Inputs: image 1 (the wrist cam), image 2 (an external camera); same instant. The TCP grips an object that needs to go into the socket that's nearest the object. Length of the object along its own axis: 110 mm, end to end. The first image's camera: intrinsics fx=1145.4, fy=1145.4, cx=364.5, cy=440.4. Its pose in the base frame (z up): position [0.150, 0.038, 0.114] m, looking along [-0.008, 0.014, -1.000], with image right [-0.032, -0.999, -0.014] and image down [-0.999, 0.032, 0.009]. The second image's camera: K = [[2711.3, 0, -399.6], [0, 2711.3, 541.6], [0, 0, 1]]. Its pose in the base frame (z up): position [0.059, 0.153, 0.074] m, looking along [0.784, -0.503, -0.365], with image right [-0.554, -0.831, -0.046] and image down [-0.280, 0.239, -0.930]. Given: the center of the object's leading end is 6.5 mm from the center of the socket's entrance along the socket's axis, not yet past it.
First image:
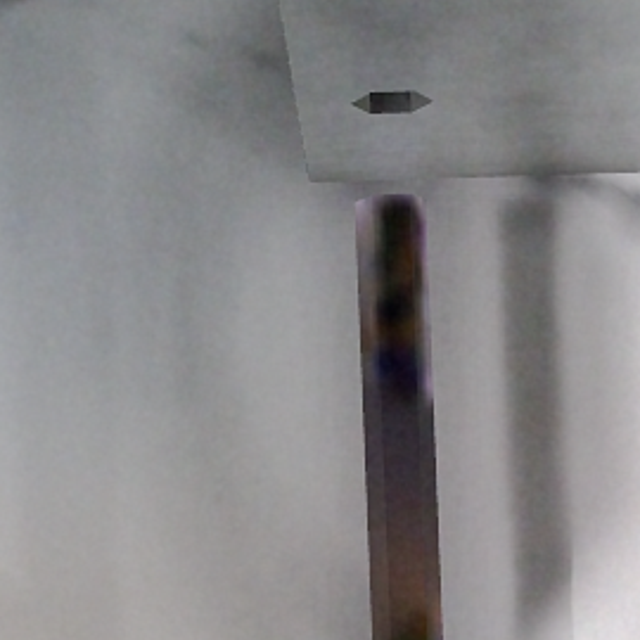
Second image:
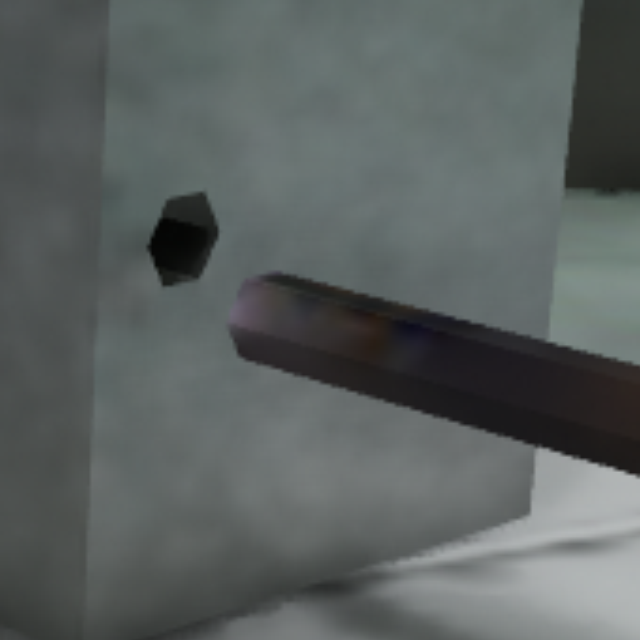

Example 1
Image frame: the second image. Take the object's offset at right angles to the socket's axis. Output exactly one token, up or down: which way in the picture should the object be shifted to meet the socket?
up
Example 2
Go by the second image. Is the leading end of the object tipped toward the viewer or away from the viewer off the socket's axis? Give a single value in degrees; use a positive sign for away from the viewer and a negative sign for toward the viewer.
-0.2
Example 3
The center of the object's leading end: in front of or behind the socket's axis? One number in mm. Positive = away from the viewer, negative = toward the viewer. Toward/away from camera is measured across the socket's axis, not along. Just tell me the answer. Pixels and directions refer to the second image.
0.9
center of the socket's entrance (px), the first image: (392, 102)
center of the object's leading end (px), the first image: (390, 200)
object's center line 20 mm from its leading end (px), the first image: (400, 462)
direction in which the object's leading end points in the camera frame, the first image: [-0.04, -1.00, 0.00]
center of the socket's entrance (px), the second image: (184, 239)
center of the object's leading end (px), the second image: (257, 314)
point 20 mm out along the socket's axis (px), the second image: (446, 309)
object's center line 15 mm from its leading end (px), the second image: (461, 371)
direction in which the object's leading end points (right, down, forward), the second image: [-0.56, -0.27, 0.78]
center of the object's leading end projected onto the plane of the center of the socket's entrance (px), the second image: (178, 291)
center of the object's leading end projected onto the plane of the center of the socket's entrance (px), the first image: (387, 115)
